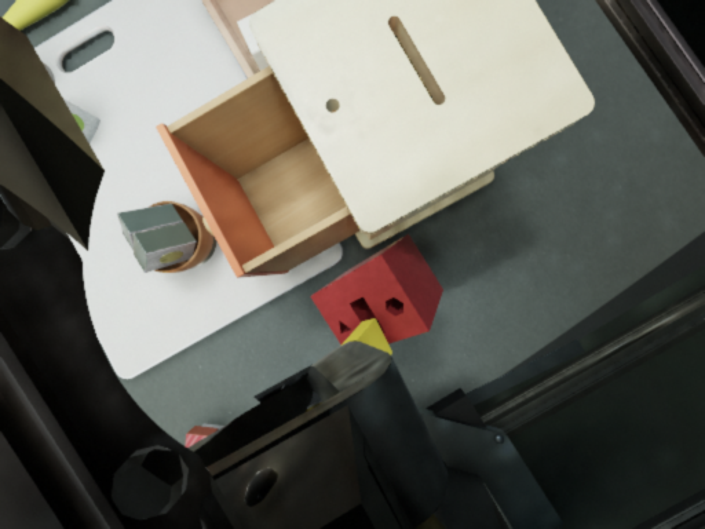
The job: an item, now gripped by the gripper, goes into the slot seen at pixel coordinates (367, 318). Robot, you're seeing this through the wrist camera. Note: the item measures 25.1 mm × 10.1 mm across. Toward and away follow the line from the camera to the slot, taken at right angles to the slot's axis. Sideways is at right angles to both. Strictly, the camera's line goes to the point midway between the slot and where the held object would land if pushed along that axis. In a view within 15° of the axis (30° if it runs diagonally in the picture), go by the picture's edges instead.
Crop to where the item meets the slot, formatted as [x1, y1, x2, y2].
[310, 260, 450, 400]
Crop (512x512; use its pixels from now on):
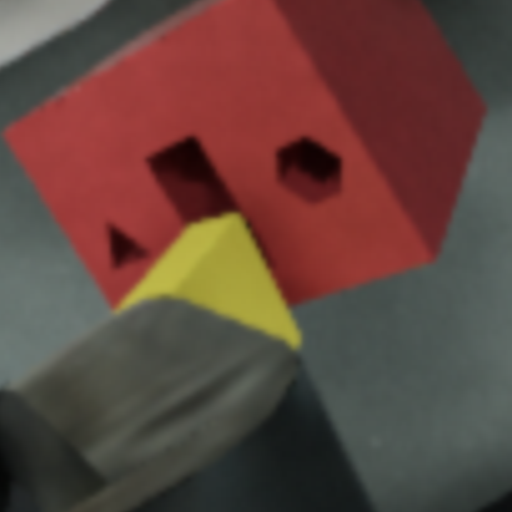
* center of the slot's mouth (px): [209, 212]
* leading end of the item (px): [248, 278]
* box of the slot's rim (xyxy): [143, 134, 278, 288]
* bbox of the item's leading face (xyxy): [194, 208, 303, 344]
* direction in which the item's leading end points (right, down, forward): [0.48, -0.30, 0.82]
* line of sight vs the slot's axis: 39.5°
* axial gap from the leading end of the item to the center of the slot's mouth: 3.6 mm
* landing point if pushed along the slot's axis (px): [255, 266]

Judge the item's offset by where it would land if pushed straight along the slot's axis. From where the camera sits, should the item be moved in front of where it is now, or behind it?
in front

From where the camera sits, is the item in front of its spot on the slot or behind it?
behind

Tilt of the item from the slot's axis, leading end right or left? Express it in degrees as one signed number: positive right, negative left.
1.1

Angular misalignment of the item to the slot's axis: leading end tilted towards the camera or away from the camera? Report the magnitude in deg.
0.8° towards

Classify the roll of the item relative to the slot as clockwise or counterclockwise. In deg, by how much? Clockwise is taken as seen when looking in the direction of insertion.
6.8° clockwise

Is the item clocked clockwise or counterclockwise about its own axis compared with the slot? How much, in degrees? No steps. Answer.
6.8° clockwise
